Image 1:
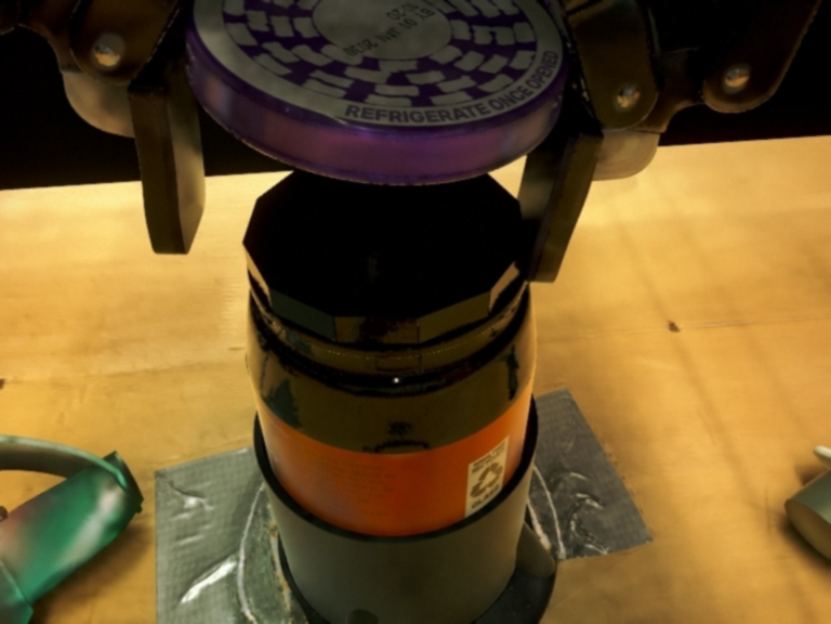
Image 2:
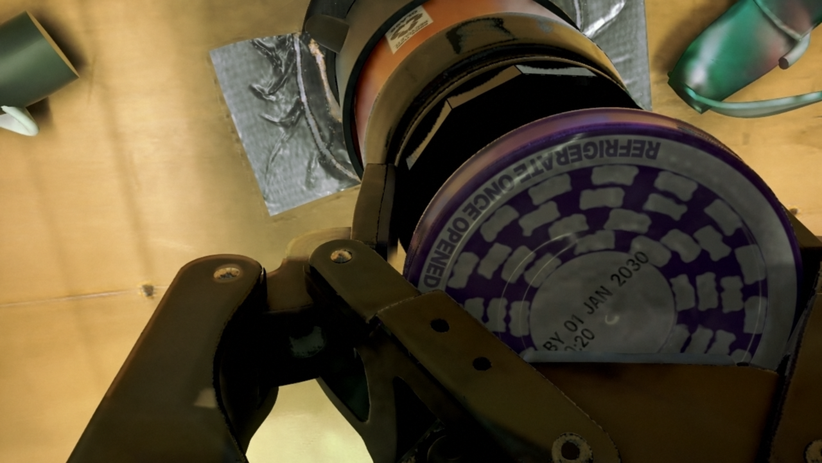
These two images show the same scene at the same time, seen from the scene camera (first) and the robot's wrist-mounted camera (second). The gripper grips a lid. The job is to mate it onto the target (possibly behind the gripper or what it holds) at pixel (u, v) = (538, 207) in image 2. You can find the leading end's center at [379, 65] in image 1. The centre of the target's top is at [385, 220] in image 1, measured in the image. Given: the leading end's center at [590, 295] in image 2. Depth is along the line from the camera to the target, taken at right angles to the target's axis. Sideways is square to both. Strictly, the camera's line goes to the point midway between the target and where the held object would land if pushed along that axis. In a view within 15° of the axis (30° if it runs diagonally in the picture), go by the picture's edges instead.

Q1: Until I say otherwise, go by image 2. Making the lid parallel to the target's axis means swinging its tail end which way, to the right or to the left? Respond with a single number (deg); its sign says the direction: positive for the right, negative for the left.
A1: 3
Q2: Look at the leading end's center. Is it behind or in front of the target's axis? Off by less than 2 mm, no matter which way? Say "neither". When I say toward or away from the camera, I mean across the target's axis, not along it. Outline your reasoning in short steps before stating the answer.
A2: Image 2: leading end at [590, 295], target at [538, 207]
Image 1: leading end at [379, 65], target at [385, 220]
Let g be the gap along the axis, d the offset away from image 2's camera, and s the offset to the right in image 2
s ≈ -0.9 mm
In image 2 it looks 18.0 mm out along the axis: 0.51 g + 0.86 d + 0.01 s = 18.0
In image 1 it looks 27.8 mm out along the axis: 0.8 g + 0.5 d - 0.32 s = 27.8
Solving: g = 33.8 mm, d = 0.9 mm
Answer: neither
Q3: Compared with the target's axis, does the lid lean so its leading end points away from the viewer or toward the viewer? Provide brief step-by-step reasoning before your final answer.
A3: If it were straight, the lid would be seen about 38° from end-on
It's seen about 29° from end-on
Its tail end leans 38 - 29 = 9° toward the viewer, so its leading end points away from the viewer
Answer: Away
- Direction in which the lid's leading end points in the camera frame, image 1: [-0.13, 0.64, 0.76]
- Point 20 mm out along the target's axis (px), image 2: [567, 251]
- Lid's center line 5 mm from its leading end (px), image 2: [597, 308]
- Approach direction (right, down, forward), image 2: [-0.12, -0.45, 0.88]
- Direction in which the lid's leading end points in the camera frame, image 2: [0.01, -0.36, 0.93]
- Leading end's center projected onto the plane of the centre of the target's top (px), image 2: [537, 213]
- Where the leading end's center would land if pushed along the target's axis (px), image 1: [385, 216]
